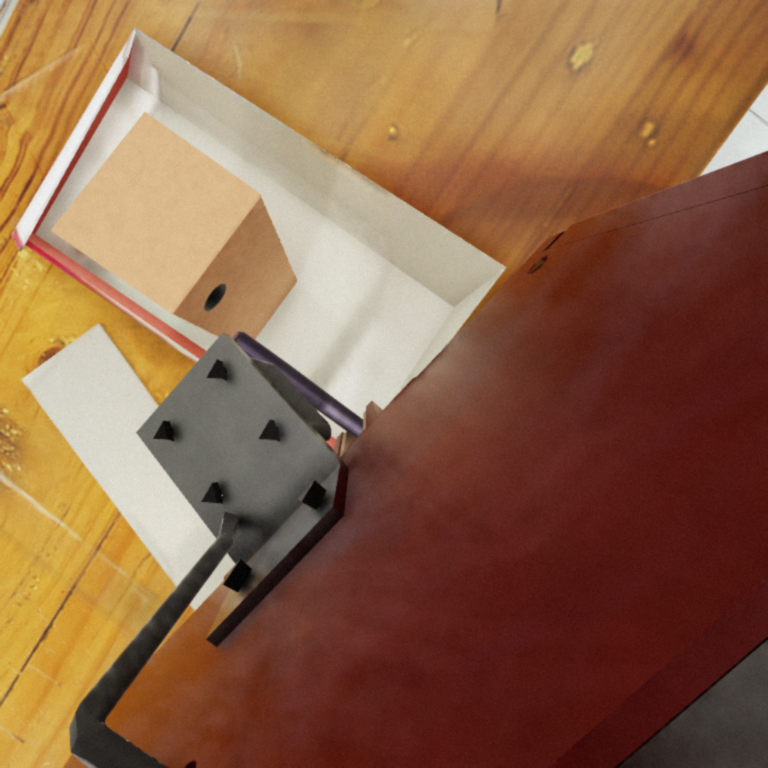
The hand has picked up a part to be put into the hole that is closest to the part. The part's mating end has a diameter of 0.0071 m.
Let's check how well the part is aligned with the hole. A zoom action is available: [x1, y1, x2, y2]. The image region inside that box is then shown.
[160, 250, 350, 440]
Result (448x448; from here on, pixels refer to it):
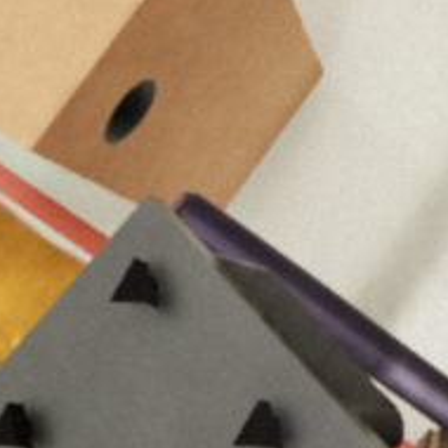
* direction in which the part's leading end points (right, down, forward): [-0.67, -0.56, -0.48]
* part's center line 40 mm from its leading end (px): (395, 366)
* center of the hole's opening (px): (130, 112)
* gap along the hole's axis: 12 mm
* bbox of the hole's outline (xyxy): [107, 84, 152, 140]
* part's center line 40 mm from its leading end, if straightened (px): (421, 376)
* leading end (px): (175, 205)
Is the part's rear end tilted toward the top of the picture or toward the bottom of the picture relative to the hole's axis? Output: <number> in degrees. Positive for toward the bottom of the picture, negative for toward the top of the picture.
2
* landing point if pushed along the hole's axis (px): (100, 154)
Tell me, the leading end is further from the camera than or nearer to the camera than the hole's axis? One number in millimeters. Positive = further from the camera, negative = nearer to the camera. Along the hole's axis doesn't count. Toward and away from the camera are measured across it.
0
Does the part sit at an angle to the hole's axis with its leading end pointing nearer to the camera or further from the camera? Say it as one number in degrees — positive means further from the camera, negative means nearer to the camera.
-27
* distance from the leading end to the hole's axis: 7 mm
